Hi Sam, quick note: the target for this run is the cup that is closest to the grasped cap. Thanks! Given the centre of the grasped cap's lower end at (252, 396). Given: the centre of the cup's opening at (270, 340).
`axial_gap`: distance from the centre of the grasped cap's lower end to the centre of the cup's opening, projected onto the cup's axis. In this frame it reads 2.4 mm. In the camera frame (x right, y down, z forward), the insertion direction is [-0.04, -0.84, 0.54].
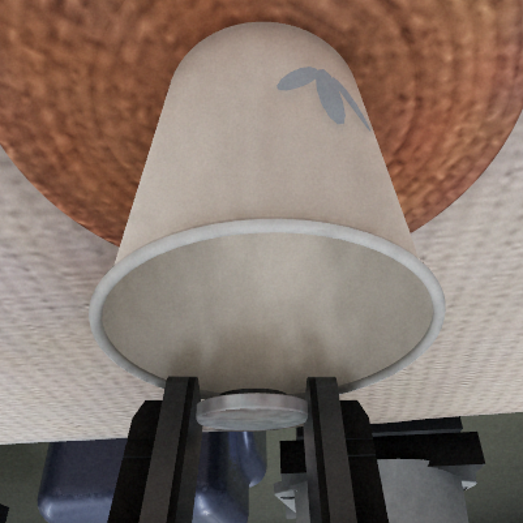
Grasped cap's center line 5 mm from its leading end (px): (252, 416)
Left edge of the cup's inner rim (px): (105, 343)
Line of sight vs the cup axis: 61°
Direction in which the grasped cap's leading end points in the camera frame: [-0.03, -0.92, 0.40]
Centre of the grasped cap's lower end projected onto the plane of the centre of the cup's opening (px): (252, 387)
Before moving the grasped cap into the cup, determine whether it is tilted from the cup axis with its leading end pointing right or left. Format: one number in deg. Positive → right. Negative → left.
0
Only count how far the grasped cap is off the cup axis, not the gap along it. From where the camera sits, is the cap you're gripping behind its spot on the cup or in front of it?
Behind
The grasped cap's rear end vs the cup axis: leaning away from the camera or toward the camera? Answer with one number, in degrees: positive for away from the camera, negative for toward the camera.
9
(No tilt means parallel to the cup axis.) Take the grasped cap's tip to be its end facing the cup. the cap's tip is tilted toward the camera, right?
yes
